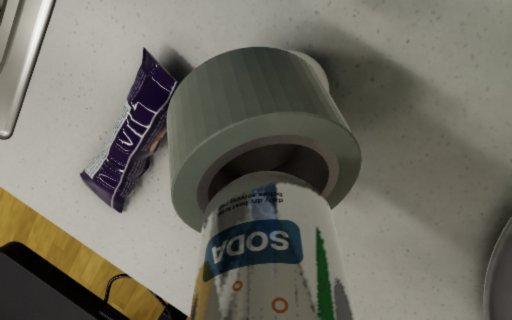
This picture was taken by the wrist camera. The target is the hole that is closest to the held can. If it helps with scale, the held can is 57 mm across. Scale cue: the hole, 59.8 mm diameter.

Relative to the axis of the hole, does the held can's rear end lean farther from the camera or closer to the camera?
Closer
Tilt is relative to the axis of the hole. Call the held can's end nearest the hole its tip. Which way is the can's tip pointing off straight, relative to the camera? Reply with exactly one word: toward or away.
away
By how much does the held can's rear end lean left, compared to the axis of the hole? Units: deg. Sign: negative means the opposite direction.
9
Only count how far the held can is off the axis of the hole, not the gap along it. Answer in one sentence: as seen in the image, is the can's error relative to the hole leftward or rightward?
Its error is leftward.
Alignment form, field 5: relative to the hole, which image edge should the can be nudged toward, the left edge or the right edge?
Right edge
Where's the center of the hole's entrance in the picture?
[269, 188]
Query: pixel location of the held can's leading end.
[266, 206]
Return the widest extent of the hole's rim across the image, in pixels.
124 px
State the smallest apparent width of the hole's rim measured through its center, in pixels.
76 px
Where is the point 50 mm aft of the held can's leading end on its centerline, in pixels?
[271, 309]
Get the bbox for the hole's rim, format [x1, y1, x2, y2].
[208, 143, 328, 224]
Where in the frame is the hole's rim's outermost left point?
[210, 206]
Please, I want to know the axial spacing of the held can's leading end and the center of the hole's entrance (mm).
10 mm
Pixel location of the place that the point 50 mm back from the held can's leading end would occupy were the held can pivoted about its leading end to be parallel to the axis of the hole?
[297, 314]
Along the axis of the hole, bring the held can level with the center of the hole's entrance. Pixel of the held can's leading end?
[262, 190]
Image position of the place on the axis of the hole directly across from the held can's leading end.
[274, 205]
